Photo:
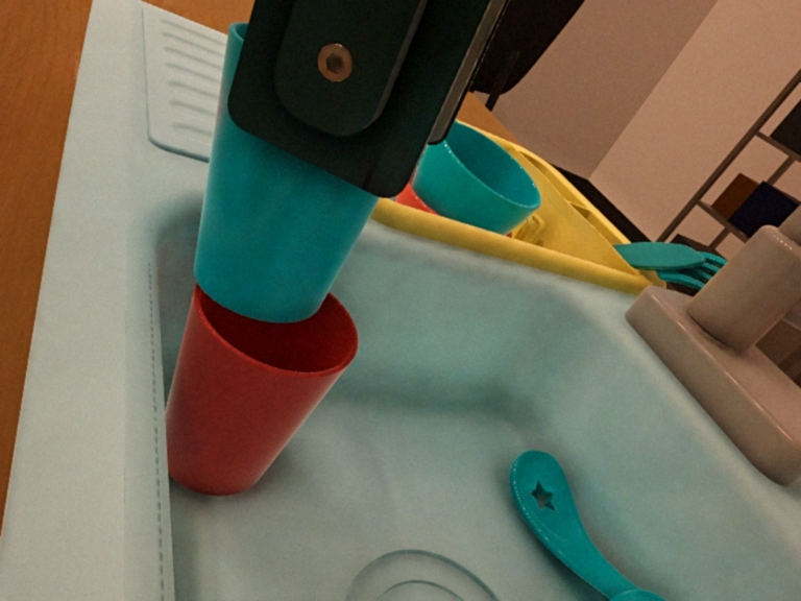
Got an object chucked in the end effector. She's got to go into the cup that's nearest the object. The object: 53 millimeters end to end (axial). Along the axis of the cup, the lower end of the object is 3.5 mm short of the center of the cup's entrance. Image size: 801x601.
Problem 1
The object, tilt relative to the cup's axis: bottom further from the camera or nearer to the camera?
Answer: Nearer
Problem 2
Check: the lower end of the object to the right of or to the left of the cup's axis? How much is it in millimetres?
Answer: Left, 8 mm
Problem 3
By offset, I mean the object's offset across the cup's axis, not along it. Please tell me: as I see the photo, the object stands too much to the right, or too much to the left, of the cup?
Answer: Too much to the left
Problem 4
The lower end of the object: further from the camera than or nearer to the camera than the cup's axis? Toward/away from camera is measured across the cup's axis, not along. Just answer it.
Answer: Further
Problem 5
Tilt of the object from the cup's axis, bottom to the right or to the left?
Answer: Right
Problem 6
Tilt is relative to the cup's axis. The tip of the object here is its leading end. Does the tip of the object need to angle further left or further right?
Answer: Further left
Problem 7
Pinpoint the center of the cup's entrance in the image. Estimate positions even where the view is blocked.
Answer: [281, 312]
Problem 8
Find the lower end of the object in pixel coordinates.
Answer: [259, 283]
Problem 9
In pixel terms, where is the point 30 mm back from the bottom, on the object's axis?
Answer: [298, 171]
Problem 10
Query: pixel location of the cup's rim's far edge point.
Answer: [297, 273]
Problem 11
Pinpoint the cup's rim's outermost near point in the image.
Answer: [260, 361]
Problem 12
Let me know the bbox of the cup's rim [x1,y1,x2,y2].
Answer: [201, 262, 353, 371]
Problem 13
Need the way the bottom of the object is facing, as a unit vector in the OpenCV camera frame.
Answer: [-0.39, 0.80, 0.45]
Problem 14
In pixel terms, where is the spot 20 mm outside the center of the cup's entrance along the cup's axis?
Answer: [313, 247]
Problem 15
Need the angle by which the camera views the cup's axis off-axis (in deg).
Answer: 55°
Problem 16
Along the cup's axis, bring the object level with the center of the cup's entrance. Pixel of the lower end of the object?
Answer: [254, 294]
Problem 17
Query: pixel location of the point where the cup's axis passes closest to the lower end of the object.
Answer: [286, 301]
